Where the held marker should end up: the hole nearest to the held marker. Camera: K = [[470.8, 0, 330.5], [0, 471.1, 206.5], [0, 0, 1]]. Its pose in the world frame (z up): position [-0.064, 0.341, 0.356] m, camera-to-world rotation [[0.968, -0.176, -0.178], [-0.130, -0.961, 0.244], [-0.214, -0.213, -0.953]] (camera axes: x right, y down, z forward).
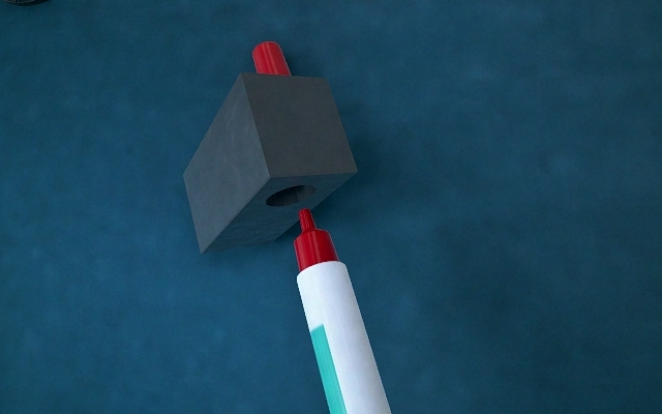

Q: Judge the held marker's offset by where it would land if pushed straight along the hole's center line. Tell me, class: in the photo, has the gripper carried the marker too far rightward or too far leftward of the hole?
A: It has carried it too far rightward.
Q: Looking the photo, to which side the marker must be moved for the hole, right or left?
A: Left
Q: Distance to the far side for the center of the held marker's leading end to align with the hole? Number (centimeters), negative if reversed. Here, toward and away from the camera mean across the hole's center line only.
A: -0.01
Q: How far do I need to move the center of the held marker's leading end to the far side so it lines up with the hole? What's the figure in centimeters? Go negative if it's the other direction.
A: -0.01
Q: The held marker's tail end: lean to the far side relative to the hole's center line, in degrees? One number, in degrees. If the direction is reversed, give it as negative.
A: -12
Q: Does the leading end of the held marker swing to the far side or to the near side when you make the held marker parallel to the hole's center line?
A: near side
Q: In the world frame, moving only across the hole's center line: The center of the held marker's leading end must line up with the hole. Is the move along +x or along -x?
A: -x
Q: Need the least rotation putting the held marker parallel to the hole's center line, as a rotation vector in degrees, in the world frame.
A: [12, 2, -2]
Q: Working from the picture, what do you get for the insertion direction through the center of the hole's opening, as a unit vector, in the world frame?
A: [-0.16, 0.99, 0.00]
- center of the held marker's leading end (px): (304, 211)
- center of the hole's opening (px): (291, 196)
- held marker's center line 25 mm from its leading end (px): (322, 277)
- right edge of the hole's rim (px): (316, 188)
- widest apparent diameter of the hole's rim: 53 px
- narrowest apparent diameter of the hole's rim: 17 px
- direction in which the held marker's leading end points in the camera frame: [-0.26, -0.85, 0.46]
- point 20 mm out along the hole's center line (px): (306, 250)
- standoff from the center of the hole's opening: 0.65 cm
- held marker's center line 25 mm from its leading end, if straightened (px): (324, 280)
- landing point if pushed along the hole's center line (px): (299, 193)
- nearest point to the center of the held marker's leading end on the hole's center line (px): (296, 213)
